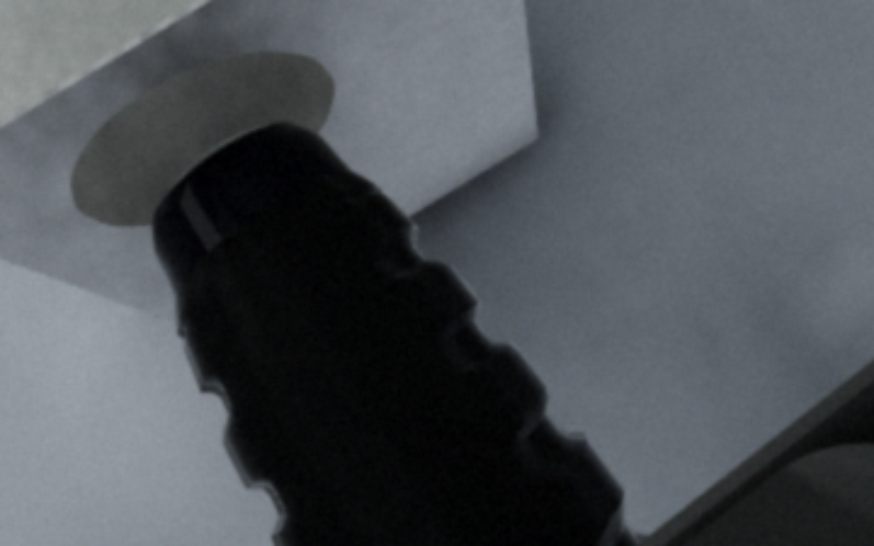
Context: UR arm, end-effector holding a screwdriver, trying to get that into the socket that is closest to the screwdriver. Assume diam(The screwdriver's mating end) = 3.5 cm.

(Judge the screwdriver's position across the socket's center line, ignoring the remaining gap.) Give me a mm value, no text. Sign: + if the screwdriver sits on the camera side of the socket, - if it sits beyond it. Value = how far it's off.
-3.5
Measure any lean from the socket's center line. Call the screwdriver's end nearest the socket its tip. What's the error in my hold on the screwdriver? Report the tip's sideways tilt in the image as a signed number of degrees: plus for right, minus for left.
-8°
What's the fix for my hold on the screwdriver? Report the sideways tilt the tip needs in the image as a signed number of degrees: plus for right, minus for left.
8°
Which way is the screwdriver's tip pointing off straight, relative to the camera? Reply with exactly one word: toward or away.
toward
